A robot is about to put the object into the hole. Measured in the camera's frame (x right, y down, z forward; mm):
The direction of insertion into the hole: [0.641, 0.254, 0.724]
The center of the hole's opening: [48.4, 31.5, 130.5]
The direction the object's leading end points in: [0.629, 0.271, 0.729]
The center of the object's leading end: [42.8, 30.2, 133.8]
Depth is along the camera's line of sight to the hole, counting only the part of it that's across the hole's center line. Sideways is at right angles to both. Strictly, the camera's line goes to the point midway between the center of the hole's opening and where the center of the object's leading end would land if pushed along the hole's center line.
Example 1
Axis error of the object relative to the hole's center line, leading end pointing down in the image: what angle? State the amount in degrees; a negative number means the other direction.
1

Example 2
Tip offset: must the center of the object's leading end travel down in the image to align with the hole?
yes

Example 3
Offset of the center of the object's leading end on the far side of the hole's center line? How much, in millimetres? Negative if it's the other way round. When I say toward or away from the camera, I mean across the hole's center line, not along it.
6

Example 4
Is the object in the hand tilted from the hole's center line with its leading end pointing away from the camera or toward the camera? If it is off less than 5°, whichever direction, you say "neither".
neither
